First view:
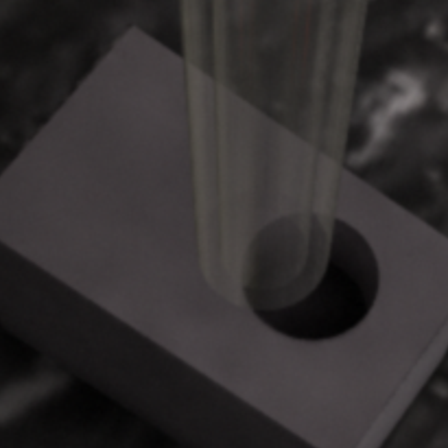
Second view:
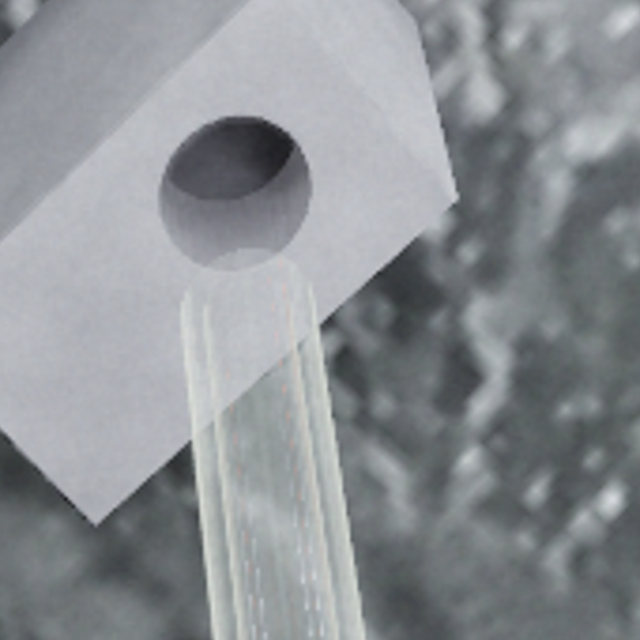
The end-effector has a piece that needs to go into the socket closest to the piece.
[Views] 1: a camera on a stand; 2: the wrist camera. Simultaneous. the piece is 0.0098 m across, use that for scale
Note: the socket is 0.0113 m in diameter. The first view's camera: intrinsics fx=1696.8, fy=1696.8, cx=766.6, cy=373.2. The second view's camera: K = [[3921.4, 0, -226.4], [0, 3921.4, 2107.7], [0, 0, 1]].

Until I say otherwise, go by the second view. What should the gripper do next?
Move the piece 4 mm to the near side. Then slide it straight in.
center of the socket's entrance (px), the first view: (310,275)
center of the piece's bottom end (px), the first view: (263,249)
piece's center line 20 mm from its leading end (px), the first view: (267,153)
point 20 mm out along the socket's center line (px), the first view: (325,193)
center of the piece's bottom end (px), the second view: (247,315)
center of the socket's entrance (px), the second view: (235,194)
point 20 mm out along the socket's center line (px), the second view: (253,317)
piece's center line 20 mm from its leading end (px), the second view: (264,449)
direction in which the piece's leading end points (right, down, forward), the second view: [0.02, -0.77, 0.64]
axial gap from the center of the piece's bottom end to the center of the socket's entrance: 10 mm
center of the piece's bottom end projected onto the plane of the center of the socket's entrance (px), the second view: (237,252)
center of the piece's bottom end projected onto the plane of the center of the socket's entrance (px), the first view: (260,289)
